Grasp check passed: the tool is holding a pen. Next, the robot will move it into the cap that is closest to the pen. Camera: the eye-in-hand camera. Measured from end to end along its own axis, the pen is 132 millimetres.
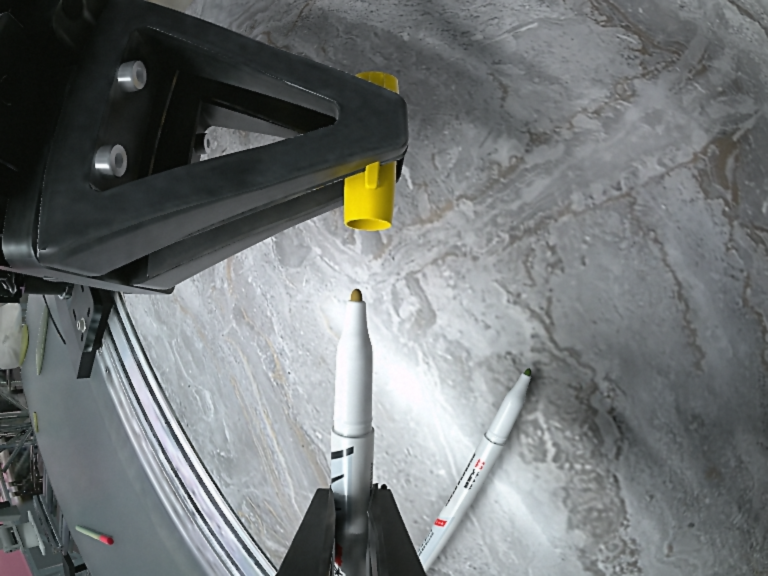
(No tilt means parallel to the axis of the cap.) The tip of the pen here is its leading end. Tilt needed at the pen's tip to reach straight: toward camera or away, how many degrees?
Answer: Away, 9°
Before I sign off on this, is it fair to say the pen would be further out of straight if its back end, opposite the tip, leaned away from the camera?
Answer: Yes
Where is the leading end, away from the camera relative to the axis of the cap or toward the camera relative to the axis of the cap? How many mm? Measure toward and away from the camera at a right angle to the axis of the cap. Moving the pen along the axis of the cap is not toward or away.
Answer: 3.3 mm toward
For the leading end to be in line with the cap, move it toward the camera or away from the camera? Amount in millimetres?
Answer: 3.3 mm away
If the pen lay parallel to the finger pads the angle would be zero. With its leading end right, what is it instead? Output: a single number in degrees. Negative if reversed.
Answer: -1
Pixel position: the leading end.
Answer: [356, 288]
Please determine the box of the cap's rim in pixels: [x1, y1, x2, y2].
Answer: [347, 219, 388, 230]
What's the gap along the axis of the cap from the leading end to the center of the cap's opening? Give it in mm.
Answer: 15.0 mm
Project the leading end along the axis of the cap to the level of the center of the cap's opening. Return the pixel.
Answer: [359, 220]
